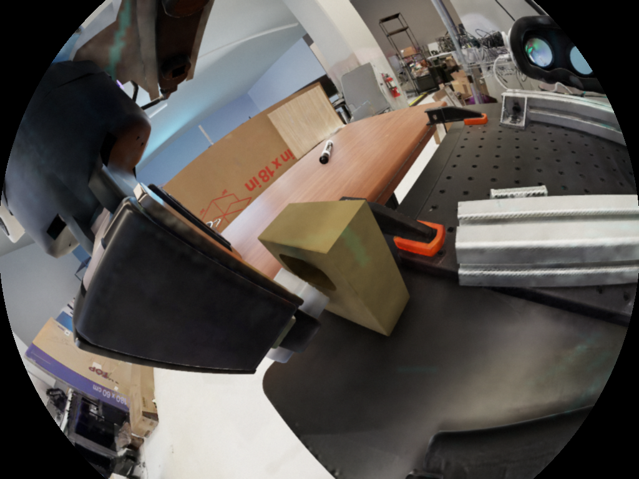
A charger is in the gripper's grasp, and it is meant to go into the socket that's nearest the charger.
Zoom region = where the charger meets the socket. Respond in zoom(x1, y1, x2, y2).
zoom(250, 210, 380, 340)
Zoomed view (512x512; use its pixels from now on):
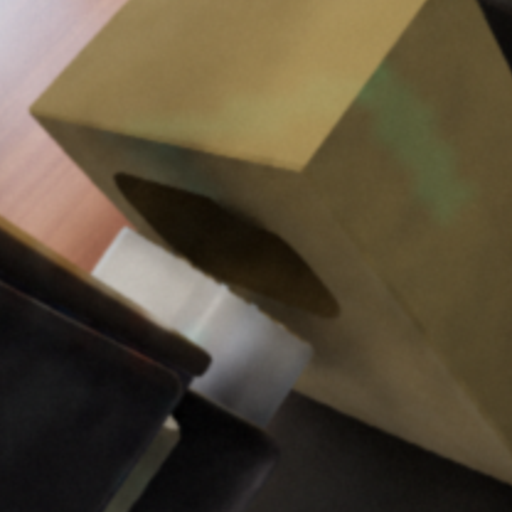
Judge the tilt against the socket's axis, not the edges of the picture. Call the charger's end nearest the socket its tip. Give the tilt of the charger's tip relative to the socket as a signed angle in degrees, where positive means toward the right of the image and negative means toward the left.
-2.7°
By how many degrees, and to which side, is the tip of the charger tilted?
2.7° to the left
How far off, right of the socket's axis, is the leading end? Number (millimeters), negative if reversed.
3.2
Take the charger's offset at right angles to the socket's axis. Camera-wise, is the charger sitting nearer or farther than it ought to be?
farther
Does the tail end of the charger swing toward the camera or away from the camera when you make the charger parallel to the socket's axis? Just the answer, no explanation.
toward
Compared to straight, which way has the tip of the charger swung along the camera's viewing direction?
Toward the camera
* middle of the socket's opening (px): x=220, y=244
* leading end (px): x=216, y=285
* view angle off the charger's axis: 88.1°
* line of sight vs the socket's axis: 75.0°
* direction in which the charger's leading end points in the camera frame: [0.55, -0.80, 0.23]
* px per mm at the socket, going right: 6.6
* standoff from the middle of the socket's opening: 4.3 mm
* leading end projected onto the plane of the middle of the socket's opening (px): x=232, y=263
